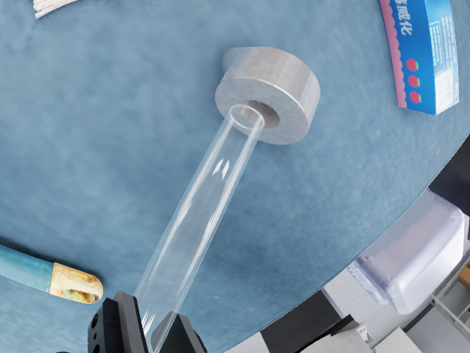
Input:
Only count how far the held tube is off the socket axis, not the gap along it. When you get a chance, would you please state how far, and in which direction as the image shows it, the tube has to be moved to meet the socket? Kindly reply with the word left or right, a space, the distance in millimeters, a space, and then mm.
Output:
right 5.4 mm
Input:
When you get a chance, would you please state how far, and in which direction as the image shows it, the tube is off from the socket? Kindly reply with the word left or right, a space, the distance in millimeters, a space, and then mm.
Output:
left 5.4 mm
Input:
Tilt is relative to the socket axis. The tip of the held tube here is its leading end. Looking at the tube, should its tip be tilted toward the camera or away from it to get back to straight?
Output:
toward
